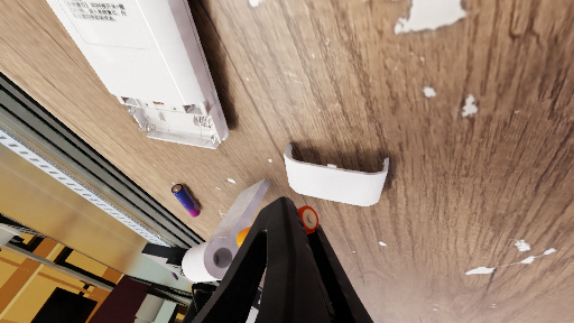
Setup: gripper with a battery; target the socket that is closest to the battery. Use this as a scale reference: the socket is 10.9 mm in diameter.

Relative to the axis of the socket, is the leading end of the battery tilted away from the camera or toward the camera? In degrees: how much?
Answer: Toward, 6°
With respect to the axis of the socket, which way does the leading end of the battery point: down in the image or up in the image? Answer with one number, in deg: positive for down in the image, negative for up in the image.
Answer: 1
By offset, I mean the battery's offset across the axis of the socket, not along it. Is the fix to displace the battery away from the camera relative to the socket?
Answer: Yes
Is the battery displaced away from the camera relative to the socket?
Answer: No
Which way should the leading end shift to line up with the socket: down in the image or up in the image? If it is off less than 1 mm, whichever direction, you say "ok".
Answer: Down
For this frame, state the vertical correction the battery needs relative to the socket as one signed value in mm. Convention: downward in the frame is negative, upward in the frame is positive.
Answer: -5.7 mm
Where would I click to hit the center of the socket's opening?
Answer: [223, 257]
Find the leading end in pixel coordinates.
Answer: [245, 240]
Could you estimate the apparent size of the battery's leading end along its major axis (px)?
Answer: 22 px
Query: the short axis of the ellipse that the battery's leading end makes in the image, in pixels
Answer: 18 px
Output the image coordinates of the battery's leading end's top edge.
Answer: [242, 229]
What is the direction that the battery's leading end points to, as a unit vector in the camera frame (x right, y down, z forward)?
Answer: [-0.65, 0.37, 0.66]
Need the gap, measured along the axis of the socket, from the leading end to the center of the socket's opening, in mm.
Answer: 32.4 mm
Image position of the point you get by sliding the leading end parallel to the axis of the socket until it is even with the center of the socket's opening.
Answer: [218, 248]
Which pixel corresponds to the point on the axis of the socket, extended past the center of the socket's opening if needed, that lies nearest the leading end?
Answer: [251, 251]
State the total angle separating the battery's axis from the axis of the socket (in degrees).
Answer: 6°
